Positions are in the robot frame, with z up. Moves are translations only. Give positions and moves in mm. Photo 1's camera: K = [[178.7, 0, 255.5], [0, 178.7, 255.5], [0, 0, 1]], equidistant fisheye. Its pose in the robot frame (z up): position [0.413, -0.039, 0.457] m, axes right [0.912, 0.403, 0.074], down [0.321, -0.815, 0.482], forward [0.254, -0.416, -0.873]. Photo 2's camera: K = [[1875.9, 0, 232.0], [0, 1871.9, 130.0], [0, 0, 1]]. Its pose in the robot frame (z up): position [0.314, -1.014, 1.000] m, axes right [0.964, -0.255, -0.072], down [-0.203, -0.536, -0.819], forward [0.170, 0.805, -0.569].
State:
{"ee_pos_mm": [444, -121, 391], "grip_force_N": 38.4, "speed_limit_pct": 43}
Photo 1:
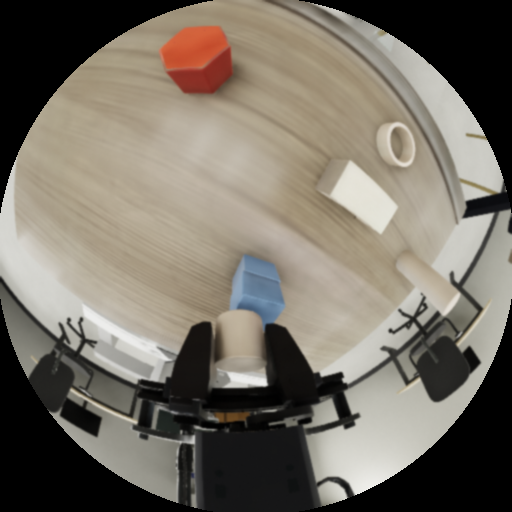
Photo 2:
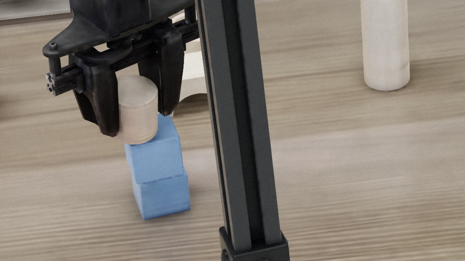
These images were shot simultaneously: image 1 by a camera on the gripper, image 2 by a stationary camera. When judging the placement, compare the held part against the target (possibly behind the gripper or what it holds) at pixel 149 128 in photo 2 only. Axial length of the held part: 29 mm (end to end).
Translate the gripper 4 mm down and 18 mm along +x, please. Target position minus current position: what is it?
[18, 0, -4]
